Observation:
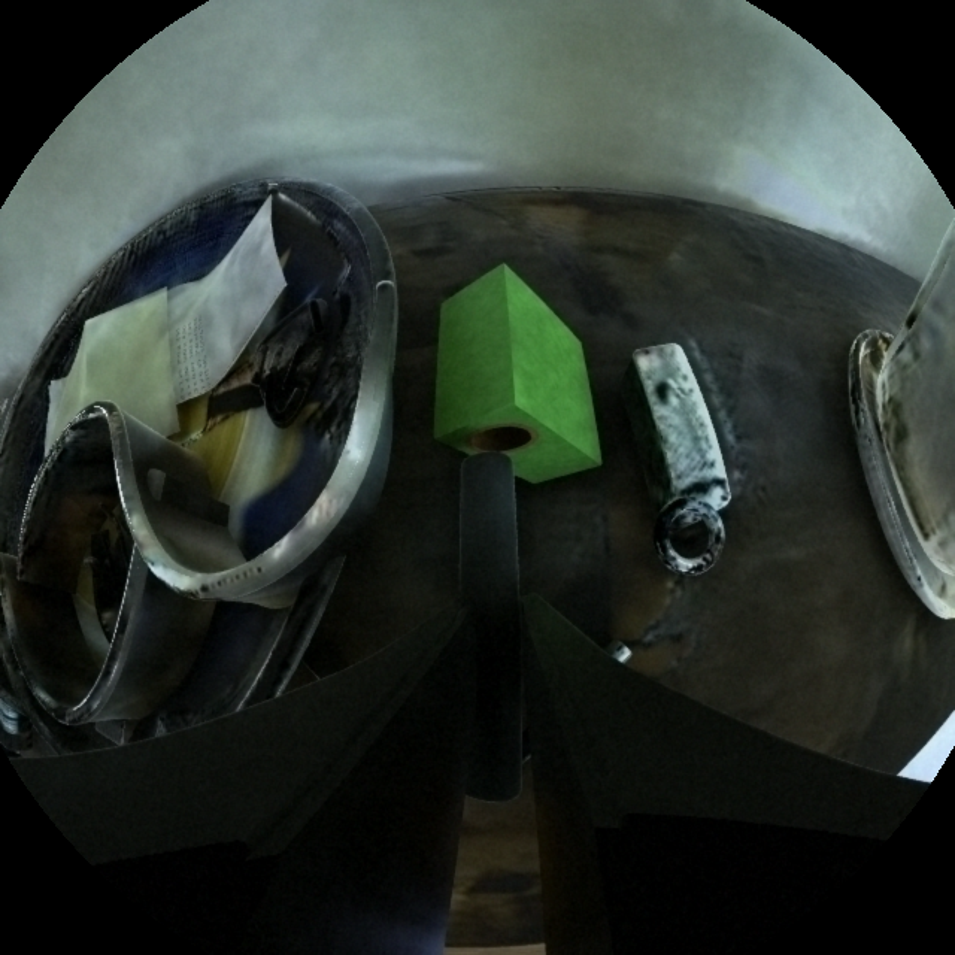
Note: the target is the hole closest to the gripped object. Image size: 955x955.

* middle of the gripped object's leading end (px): (486, 458)
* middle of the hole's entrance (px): (501, 439)
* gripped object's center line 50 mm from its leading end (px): (490, 701)
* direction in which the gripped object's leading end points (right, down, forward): [-0.01, -0.94, 0.35]
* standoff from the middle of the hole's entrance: 0.58 cm
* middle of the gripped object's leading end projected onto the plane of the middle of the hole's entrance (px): (486, 433)
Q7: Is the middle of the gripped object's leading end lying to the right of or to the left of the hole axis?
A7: left
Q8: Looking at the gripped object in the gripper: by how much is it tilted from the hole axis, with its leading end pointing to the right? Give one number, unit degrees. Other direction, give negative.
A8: 0
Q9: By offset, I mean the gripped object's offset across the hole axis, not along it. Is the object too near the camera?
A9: Yes
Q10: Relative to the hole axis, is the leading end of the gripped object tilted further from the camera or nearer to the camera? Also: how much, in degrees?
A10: 0°
